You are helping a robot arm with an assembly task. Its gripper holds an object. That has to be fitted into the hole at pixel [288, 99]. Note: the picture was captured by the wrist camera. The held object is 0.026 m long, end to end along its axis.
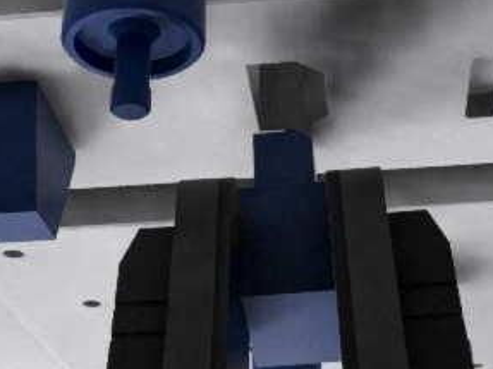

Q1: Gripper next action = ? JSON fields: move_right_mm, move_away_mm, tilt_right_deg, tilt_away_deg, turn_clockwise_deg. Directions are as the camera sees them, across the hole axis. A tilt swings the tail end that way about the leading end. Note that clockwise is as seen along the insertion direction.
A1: {"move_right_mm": 0.6, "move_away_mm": -10.4, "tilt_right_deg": -1, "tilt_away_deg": 8, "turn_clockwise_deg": 0}

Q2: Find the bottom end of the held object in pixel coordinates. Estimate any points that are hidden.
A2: (286, 164)

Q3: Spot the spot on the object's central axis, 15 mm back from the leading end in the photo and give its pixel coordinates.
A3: (291, 256)

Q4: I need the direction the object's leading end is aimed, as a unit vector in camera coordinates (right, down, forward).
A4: [-0.03, -0.78, 0.63]

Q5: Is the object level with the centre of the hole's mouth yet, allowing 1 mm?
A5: no

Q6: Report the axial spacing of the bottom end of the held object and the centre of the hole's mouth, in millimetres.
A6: 4.9

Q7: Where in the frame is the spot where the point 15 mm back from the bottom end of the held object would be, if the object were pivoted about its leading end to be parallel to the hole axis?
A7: (290, 263)

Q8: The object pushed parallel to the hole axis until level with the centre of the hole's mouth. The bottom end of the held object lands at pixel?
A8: (285, 134)
